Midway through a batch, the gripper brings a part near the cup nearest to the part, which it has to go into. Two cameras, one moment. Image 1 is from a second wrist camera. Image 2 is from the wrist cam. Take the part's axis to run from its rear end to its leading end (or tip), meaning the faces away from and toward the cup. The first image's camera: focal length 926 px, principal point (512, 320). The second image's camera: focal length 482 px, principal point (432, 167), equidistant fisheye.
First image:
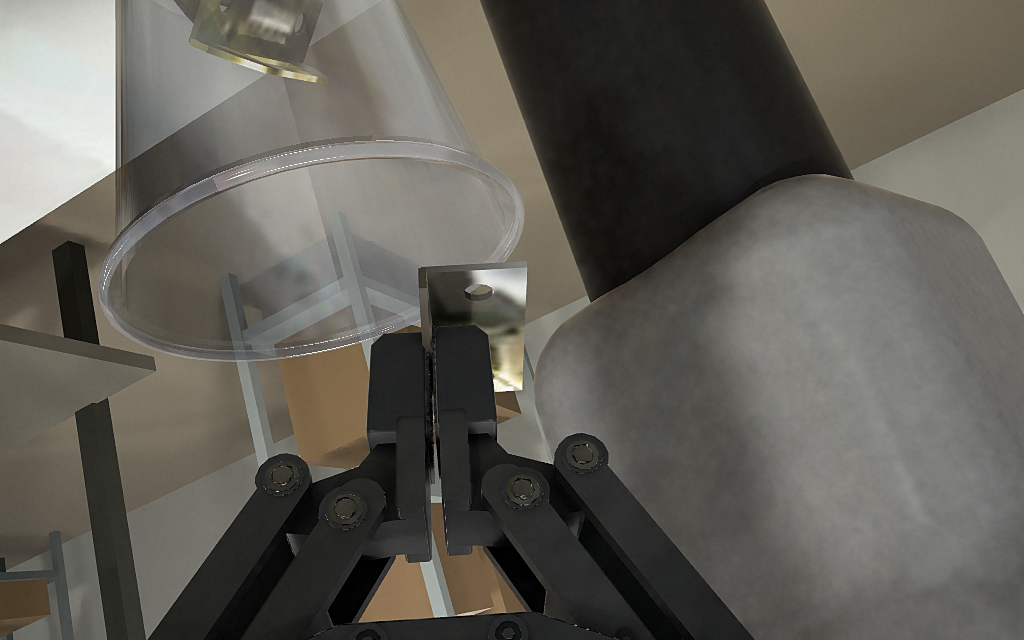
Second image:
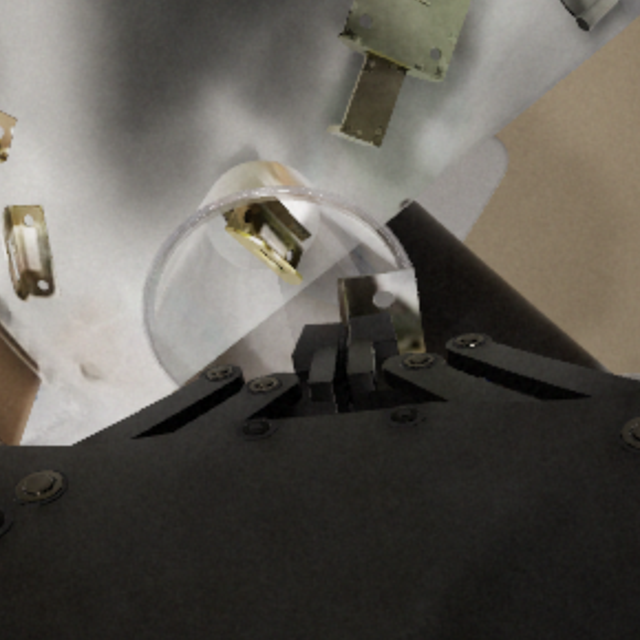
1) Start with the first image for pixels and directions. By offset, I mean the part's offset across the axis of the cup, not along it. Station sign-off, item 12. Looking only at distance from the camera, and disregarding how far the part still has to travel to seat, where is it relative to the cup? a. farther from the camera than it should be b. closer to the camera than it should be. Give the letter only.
a
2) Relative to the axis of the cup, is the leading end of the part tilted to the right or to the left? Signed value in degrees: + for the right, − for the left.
12.6
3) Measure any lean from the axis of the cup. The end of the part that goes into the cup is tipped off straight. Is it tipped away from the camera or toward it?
away
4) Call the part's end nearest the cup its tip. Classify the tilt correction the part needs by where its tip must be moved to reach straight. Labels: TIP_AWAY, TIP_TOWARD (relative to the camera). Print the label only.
TIP_TOWARD
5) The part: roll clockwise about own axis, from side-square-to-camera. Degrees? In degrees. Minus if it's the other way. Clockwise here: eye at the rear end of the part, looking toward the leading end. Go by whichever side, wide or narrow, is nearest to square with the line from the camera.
0.6
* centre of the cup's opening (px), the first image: (325, 273)
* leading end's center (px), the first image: (475, 332)
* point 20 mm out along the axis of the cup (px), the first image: (353, 382)
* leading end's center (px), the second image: (389, 352)
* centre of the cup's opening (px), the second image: (283, 324)
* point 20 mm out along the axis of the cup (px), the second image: (296, 375)
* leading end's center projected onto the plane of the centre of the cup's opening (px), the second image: (369, 317)
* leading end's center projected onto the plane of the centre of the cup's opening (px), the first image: (450, 252)
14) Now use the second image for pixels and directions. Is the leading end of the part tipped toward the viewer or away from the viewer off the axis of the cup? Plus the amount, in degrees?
12.2° away
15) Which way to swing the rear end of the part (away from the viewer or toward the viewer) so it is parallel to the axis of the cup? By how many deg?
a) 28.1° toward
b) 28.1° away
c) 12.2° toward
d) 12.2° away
d
